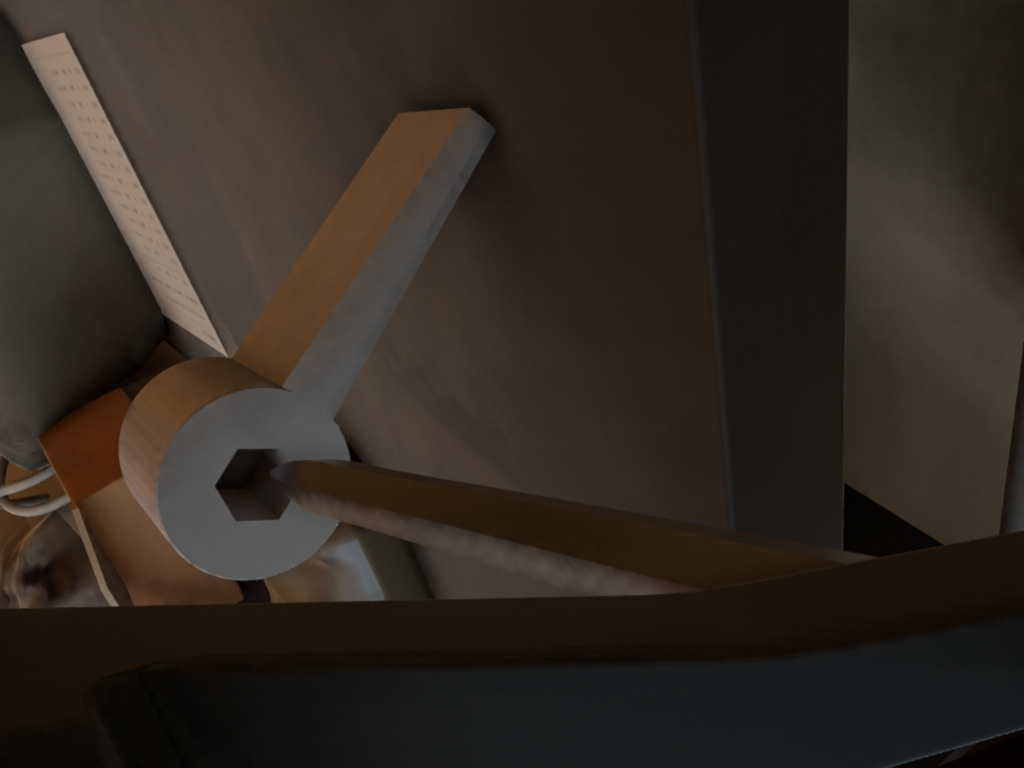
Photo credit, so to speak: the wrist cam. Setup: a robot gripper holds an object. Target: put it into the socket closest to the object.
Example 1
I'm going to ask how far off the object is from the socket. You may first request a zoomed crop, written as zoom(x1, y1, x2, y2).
zoom(160, 320, 390, 550)
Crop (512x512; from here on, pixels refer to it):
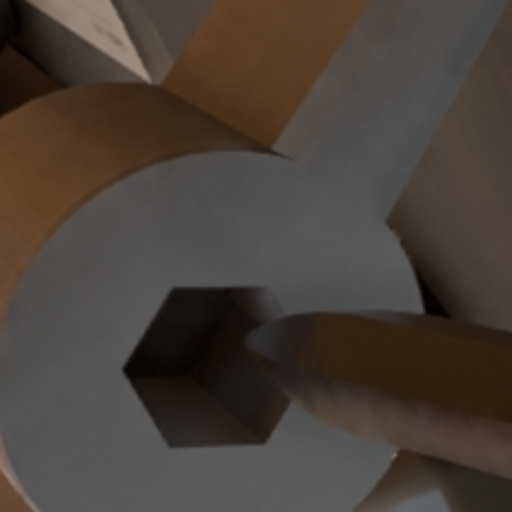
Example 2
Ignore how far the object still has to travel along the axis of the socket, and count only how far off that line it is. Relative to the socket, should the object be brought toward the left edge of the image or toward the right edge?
It should be brought toward the right edge.
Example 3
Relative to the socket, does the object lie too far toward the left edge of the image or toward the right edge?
It lies too far toward the left edge.
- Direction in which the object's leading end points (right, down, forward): [-0.53, -0.01, 0.84]
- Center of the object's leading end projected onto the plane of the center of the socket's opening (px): x=203, y=301
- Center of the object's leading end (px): x=254, y=342
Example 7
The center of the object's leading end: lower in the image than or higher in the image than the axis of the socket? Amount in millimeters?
5.2 mm higher
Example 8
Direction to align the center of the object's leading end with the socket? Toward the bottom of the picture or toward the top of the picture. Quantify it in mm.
5.2 mm down
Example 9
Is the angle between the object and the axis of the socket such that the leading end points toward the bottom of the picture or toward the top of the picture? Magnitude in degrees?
9° down
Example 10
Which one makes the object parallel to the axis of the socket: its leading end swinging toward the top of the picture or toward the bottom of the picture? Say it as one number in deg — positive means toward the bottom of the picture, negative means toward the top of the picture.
-9
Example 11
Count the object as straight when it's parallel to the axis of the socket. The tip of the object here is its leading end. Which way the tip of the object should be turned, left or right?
It should be turned to the right.
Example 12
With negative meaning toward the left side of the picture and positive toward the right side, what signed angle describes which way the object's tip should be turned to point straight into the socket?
+3°
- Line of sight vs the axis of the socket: 23°
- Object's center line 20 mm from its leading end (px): x=365, y=368
